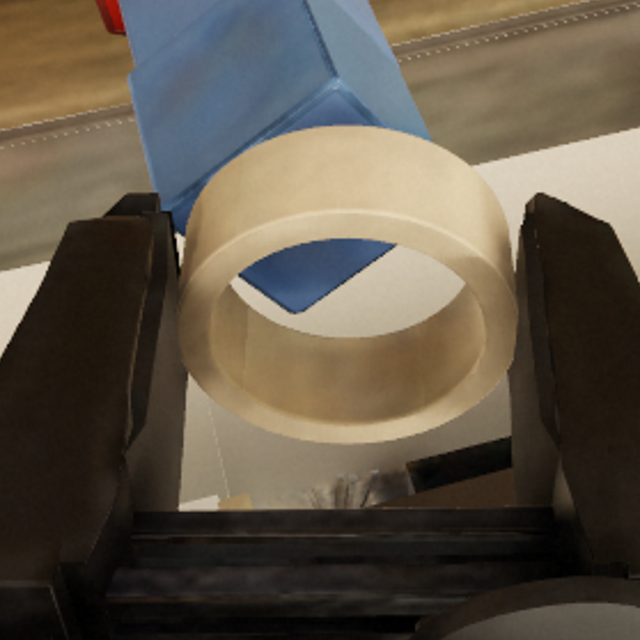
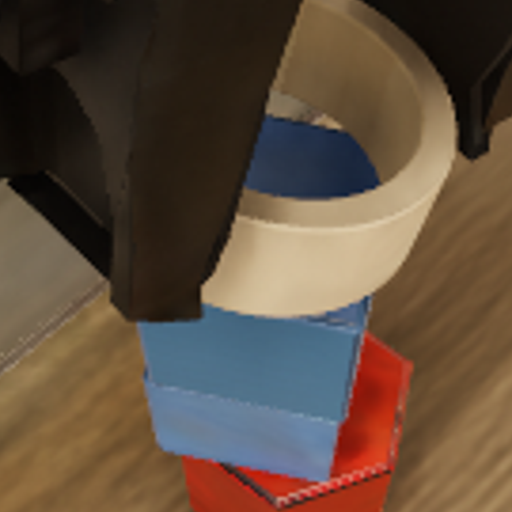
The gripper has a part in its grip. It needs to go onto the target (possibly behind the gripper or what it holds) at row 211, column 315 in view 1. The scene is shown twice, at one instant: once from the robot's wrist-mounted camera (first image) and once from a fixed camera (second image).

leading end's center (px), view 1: [347, 249]
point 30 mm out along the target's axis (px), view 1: [377, 385]
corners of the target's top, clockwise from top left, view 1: [152, 220], [338, 78], [466, 202], [296, 322]
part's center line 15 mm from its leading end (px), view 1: [347, 338]
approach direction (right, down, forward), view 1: [-0.26, -0.69, 0.67]
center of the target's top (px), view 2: [269, 207]
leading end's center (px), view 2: [253, 180]
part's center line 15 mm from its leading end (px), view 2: [281, 86]
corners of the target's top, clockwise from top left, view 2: [183, 91], [405, 139], [363, 333], [120, 282]
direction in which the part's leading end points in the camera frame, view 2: [-0.29, 0.54, 0.79]
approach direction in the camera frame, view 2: [-0.10, 0.42, 0.90]
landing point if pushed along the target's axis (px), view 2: [253, 215]
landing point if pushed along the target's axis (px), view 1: [333, 209]
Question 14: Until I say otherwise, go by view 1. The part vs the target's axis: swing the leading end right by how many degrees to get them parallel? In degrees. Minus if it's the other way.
-14.0
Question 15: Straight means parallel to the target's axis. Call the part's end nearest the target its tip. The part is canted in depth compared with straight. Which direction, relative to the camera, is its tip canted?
Away from the camera
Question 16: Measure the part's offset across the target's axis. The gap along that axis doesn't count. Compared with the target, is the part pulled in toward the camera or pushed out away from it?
Pushed out
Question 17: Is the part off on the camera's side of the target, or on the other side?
the other side
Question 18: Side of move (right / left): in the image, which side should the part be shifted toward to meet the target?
Left
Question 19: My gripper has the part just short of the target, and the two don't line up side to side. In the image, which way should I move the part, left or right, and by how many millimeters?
Left, 2.2 mm
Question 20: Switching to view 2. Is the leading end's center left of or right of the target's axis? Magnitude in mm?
left, 2.0 mm
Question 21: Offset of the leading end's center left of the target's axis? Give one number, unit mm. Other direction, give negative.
+2.0
